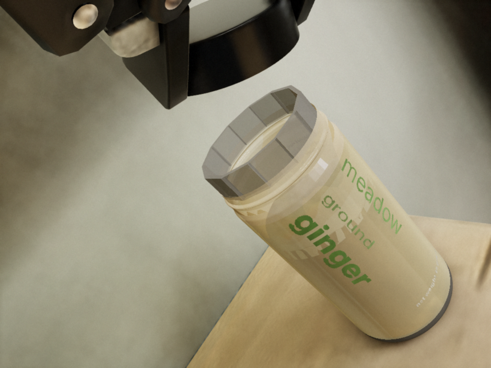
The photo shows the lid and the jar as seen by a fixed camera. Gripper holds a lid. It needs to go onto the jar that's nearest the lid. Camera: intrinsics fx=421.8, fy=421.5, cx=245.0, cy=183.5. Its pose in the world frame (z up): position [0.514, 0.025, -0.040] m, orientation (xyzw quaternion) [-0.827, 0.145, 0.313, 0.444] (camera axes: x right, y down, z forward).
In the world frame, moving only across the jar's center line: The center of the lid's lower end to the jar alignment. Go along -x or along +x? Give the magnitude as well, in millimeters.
-x, 8 mm
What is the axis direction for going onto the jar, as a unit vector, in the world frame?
[0.00, 0.00, -1.00]
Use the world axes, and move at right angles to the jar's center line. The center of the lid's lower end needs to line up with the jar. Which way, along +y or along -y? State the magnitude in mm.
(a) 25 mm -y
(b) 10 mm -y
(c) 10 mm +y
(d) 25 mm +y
b
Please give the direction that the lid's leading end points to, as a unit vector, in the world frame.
[-0.36, 0.04, -0.93]
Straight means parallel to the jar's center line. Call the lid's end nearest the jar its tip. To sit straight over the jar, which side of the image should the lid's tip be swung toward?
Right
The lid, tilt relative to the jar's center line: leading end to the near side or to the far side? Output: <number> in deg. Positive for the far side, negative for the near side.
9
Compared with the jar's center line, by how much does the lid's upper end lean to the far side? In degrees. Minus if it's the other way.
-9
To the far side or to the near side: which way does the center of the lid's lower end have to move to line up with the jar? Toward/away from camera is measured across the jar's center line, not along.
Near side
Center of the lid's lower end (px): (226, 58)
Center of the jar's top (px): (248, 131)
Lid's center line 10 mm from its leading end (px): (215, 28)
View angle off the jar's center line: 71 degrees
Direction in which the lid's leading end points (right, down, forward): [0.33, 0.76, 0.56]
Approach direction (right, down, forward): [0.65, 0.64, 0.41]
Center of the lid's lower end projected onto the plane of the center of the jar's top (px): (266, 104)
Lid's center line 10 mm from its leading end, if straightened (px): (205, 34)
